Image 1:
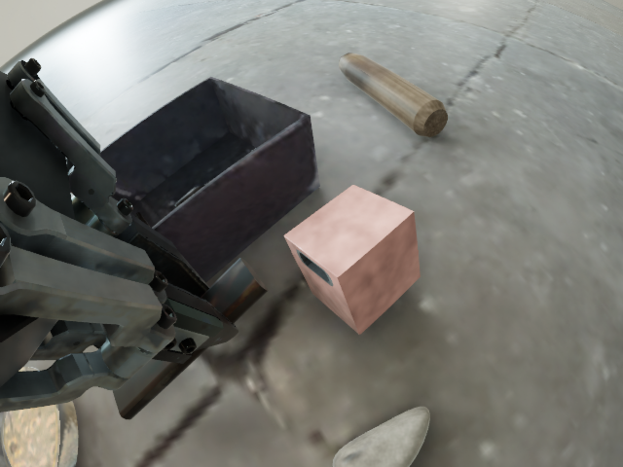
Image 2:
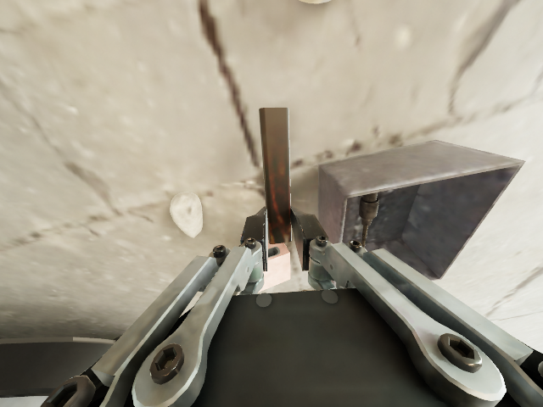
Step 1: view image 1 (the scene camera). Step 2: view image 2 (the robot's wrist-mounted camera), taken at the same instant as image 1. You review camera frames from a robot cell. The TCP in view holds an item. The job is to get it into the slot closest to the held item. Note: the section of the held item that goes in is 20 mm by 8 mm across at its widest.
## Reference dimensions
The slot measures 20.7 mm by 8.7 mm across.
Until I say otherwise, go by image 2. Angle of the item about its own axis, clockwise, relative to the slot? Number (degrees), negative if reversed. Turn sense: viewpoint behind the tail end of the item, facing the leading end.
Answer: +10
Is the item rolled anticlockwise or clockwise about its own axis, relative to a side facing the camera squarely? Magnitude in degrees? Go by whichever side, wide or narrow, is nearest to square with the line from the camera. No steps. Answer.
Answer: Anticlockwise, 11°
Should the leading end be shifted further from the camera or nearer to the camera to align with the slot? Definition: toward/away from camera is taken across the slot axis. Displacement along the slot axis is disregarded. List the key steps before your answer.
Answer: Image 2: leading end at (279, 240), slot at (267, 253)
Image 1: leading end at (253, 273), slot at (314, 267)
Let g be the gap along the axis, d the offset away from image 2's camera, and s the offset to the right in image 2
s ≈ 12.4 mm
In image 2 it looks 8.9 mm out along the axis: 0.63 g + 0.77 d - 0.05 s = 8.9
In image 1 it looks 21.3 mm out along the axis: 0.97 g + 0.21 d + 0.11 s = 21.3
Solving: g = 21.7 mm, d = -5.4 mm
Answer: Further
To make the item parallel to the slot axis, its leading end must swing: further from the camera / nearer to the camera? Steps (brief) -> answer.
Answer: If it were straight, the item would be seen about 43° from end-on
It's seen about 58° from end-on
Its tail end leans 58 - 43 = 15° further from the camera, so its leading end points nearer to the camera
Answer: Further
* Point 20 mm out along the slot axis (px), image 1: (277, 296)
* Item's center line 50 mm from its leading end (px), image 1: (177, 347)
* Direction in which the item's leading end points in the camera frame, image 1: [0.72, -0.69, 0.06]
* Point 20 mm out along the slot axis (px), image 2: (265, 238)
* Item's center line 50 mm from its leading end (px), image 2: (277, 183)
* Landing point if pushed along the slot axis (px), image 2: (281, 257)
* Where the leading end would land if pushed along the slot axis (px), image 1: (294, 243)
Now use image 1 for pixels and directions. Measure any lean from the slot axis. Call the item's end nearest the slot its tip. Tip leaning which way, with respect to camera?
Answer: Toward the camera.
